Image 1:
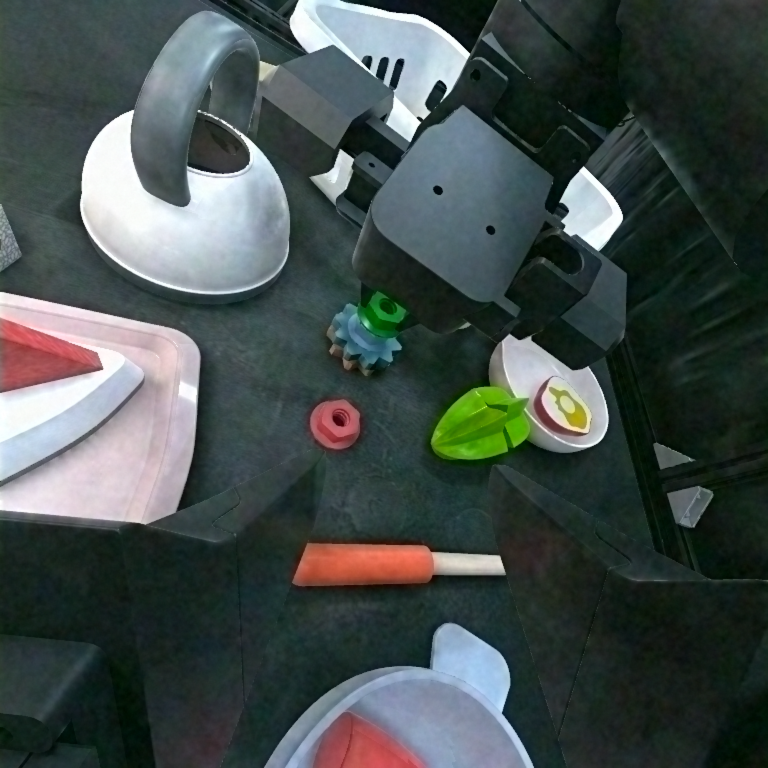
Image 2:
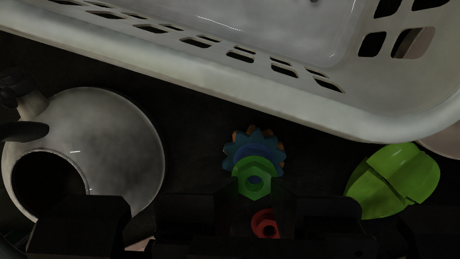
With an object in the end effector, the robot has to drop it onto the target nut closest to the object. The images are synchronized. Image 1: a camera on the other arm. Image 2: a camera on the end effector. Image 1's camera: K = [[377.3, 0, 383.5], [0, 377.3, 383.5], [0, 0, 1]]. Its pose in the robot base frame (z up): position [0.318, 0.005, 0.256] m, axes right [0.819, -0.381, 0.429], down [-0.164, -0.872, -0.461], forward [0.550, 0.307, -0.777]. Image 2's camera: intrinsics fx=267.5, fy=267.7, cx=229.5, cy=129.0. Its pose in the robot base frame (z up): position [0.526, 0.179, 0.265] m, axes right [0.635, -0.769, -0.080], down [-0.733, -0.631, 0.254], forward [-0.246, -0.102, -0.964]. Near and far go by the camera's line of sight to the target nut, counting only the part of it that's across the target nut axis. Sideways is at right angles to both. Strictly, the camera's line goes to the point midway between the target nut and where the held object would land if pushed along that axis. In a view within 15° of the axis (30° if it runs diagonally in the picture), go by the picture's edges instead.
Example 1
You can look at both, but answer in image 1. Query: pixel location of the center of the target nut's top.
(376, 322)
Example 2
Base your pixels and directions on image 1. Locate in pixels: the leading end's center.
(380, 317)
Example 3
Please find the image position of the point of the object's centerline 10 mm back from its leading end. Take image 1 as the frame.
(386, 308)
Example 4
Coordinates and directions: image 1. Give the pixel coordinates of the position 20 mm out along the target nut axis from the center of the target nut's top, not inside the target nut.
(389, 304)
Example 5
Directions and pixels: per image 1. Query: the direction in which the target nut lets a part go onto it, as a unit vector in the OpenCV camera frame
[-0.43, 0.46, 0.78]
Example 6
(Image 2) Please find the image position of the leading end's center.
(254, 176)
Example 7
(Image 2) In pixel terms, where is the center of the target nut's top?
(253, 167)
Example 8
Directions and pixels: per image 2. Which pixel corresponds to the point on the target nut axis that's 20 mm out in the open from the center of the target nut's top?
(254, 179)
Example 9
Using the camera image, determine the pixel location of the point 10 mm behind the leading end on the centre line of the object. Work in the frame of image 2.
(254, 182)
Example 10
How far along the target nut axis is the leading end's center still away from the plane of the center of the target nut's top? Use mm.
9 mm
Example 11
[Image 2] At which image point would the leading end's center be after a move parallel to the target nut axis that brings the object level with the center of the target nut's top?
(254, 171)
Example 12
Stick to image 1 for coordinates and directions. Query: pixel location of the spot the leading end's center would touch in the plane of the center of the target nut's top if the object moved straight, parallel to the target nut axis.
(375, 324)
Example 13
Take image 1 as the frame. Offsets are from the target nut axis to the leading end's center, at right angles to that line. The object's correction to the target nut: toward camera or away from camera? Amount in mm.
Away from camera, 3 mm.
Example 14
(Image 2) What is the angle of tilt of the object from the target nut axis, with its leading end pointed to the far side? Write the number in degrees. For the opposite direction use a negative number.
-1
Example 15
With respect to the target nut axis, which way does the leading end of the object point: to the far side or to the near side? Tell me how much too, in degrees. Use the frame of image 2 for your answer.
1 degree to the near side
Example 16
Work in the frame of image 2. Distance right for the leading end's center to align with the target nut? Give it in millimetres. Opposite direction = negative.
0
